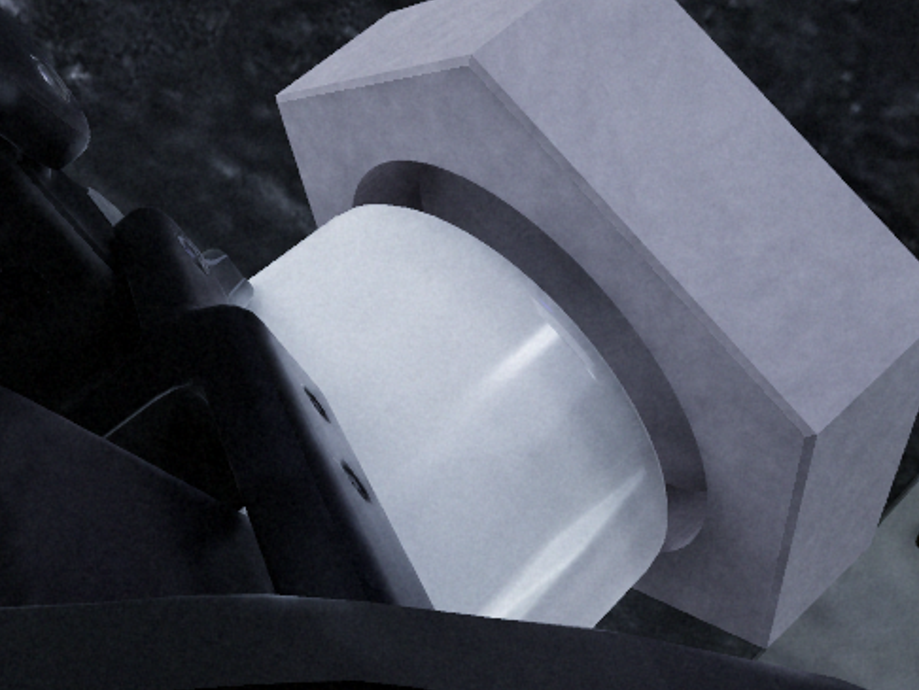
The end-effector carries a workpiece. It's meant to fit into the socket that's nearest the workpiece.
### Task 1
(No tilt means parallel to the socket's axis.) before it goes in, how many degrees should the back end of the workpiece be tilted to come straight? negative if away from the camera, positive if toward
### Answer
-3°
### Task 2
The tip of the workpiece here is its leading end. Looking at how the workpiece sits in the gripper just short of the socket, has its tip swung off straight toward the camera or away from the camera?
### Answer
Its tip has swung 3° away from the camera.
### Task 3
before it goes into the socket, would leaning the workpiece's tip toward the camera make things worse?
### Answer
no
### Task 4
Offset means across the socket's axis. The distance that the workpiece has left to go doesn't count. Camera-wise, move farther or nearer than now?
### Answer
Nearer
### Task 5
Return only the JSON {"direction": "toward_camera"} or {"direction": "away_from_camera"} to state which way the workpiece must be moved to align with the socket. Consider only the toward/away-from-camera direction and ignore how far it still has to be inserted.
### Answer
{"direction": "toward_camera"}
